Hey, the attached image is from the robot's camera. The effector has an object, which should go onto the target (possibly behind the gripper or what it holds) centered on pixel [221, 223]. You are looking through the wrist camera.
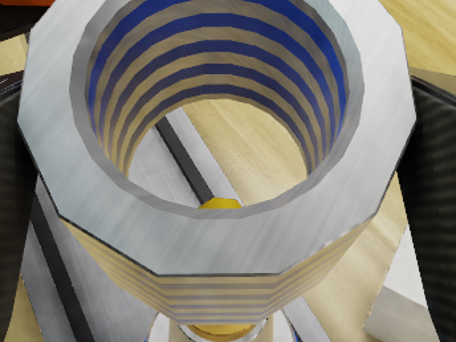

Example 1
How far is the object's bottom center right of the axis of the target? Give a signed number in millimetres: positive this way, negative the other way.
-0.8
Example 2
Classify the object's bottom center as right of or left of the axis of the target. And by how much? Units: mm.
0.8 mm left
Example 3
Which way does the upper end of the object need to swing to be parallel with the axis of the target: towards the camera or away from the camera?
away
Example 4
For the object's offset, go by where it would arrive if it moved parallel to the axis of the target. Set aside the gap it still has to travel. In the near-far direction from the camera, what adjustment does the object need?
Move it farther from the camera.
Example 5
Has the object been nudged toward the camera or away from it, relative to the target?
Toward it
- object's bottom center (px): [217, 183]
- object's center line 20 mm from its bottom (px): [217, 143]
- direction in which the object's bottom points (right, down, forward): [-0.01, 0.51, 0.86]
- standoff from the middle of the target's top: 18.4 mm
